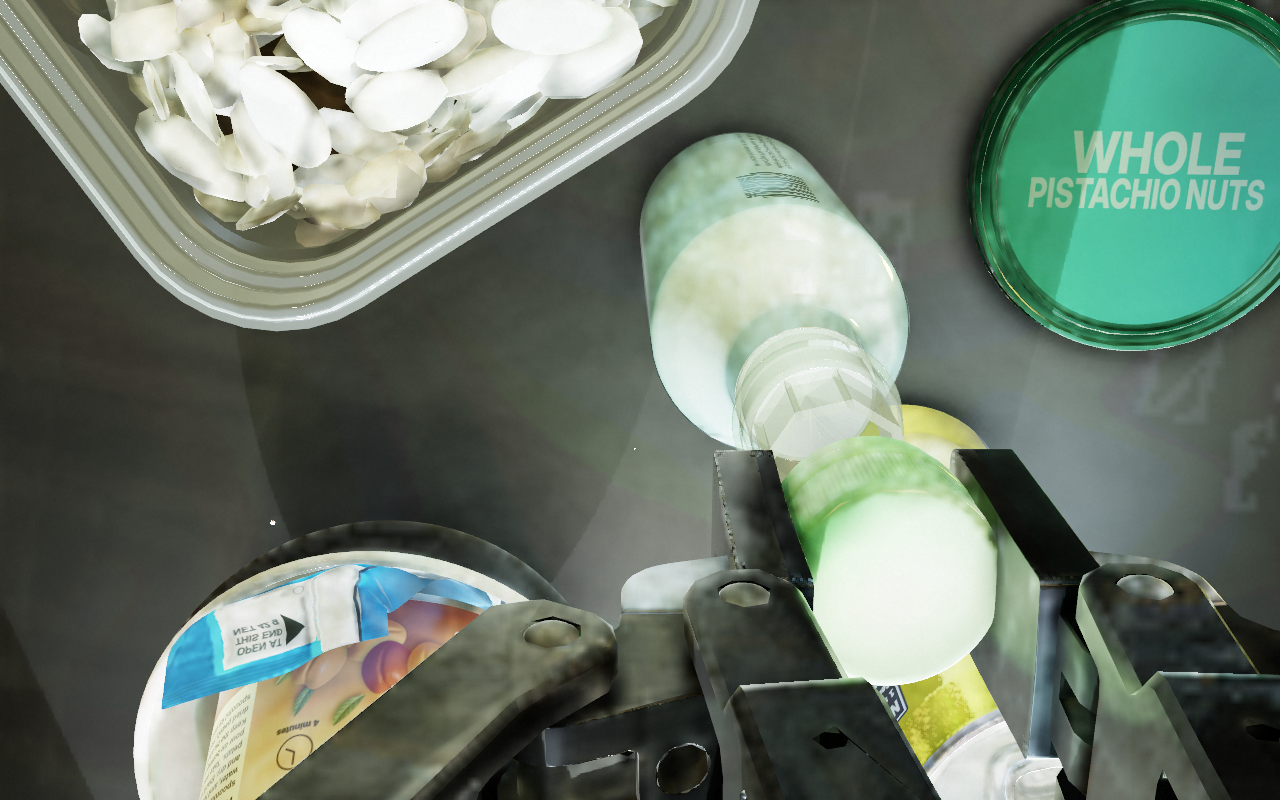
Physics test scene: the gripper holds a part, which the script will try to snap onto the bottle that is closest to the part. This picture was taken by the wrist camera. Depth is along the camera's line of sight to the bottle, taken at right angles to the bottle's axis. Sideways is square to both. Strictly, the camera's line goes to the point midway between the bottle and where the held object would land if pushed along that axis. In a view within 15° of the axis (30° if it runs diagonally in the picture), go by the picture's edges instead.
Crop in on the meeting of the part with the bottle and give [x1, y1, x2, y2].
[710, 320, 1070, 680]
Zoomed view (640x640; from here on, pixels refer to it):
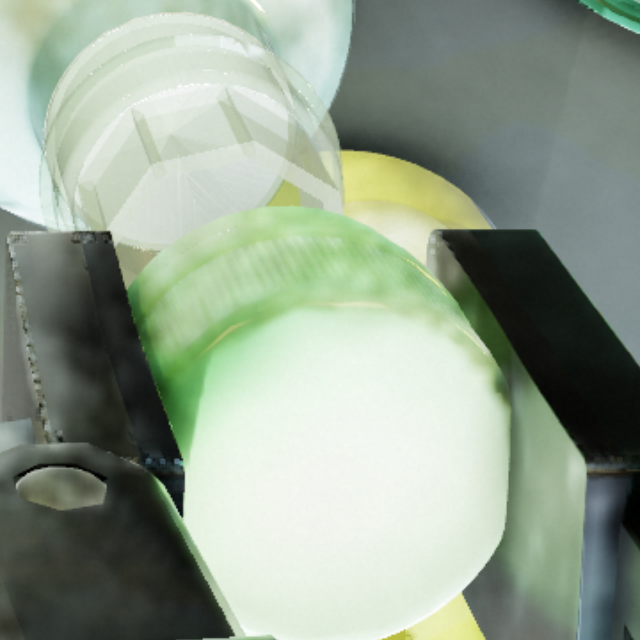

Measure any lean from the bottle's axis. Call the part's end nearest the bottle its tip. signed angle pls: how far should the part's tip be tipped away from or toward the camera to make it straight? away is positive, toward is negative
-3°

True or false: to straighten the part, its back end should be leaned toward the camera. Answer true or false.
false

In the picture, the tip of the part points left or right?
left

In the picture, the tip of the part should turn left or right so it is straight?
right

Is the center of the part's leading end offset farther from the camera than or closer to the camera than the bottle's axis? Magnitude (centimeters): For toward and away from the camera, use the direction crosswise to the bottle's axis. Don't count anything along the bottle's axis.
0.0 cm
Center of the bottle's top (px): [226, 265]
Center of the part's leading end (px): [275, 375]
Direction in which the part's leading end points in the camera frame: [-0.03, -0.27, 0.96]

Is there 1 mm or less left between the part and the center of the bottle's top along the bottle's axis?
No
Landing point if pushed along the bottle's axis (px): [227, 263]
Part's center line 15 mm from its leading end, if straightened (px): [317, 475]
